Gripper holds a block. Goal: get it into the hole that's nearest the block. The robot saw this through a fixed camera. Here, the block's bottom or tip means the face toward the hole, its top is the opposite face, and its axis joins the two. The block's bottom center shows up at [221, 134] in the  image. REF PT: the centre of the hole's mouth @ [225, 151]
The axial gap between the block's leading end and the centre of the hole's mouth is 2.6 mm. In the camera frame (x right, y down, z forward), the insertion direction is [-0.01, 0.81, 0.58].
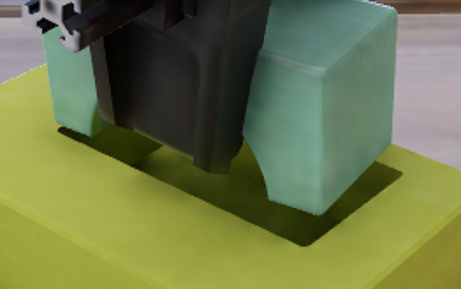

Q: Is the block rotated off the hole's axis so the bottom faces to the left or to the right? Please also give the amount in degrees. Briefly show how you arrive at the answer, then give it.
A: Bottom at [221, 134]
10 mm back along its center line: [219, 90]
If it were straight, that would be at [219, 89]
The difference has a component of 0.1 px to the left
At about 5.2 px/mm, that's 0.1 / 5.2 = 0.0 mm
Its top leans asin(0.0 / 10) = 0° that way
=> 0°
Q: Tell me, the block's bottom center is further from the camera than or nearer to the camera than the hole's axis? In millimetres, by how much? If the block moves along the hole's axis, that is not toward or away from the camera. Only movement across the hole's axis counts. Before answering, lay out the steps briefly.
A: Bottom at [221, 134], hole at [225, 151]
Gap along the axis ≈ 2.6 mm
Pushed straight in, it lands at [221, 146]
Its miss has a component of 5.0 px further from the camera
Scale that way ≈ 2.61 px/mm
Offset = 5.0 / 2.61 = 1.9 mm
=> 1.9 mm further
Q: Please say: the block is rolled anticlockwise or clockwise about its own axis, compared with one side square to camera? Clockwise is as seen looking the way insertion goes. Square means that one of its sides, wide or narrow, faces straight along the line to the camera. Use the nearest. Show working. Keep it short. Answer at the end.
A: Across its bottom, its midline runs from [98, 93] to [359, 180]
Square to the camera, that would run from [64, 139] to [376, 129]
So it's rolled about 35° clockwise
=> Clockwise
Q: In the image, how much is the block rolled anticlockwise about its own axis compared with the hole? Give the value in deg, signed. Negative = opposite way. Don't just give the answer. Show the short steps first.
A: Across its bottom, its midline runs from [98, 93] to [359, 180]
Matched to the hole, that would run from [112, 86] to [347, 191]
So it's rolled about 8° anticlockwise
=> 8
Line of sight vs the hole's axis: 59°
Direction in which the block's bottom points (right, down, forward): [-0.01, 0.80, 0.61]
